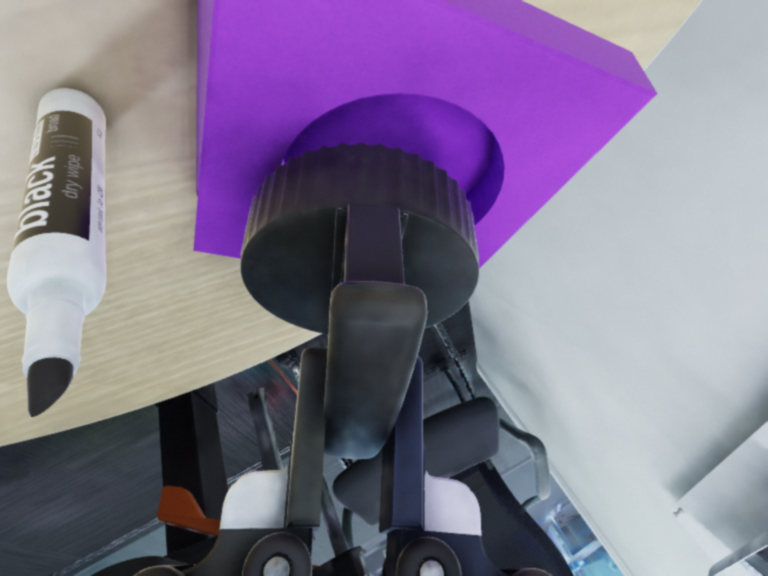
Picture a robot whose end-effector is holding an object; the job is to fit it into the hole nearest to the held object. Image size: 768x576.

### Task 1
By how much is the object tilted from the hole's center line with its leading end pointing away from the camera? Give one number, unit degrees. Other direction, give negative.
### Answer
+1.8
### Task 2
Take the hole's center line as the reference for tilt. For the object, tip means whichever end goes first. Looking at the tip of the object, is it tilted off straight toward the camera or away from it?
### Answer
Away
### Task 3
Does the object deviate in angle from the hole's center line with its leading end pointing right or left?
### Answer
right
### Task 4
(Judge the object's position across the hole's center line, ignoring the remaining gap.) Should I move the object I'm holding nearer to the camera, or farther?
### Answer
I should move it nearer.
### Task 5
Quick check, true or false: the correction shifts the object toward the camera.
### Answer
True
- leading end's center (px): (362, 231)
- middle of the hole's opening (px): (392, 192)
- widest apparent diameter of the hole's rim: 226 px
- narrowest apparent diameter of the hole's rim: 161 px
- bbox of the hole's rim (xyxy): [278, 94, 503, 256]
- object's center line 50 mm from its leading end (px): (357, 381)
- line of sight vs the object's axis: 49.5°
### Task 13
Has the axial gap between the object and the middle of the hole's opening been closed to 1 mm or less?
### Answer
no
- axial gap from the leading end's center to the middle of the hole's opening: 11.9 mm
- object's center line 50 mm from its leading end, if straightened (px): (369, 382)
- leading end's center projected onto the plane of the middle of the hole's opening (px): (361, 203)
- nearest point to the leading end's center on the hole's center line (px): (395, 220)
